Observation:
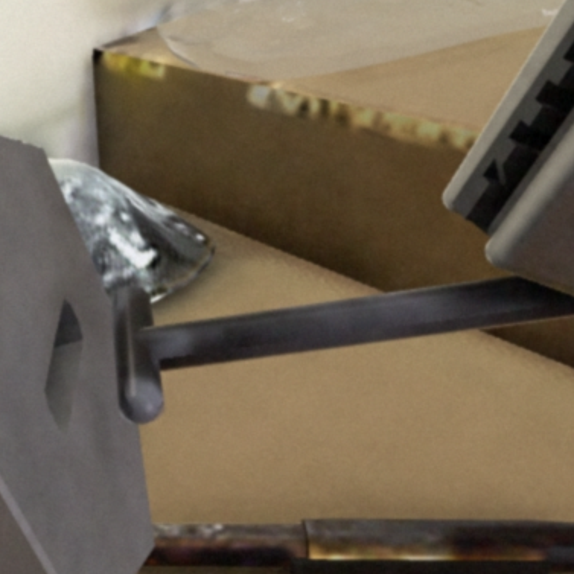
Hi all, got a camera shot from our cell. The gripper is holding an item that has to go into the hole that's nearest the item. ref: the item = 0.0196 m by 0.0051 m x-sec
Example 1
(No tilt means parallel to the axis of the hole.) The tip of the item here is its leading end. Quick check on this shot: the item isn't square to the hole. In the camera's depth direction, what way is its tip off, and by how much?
Toward the camera, 12°

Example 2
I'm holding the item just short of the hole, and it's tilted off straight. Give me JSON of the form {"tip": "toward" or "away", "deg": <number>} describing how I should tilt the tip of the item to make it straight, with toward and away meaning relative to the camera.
{"tip": "away", "deg": 12}

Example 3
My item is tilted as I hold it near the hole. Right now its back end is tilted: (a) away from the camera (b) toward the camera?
a

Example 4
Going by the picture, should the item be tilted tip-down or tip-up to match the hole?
tip-down

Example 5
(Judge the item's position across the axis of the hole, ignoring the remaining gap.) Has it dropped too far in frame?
Yes

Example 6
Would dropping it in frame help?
No

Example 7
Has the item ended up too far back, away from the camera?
No
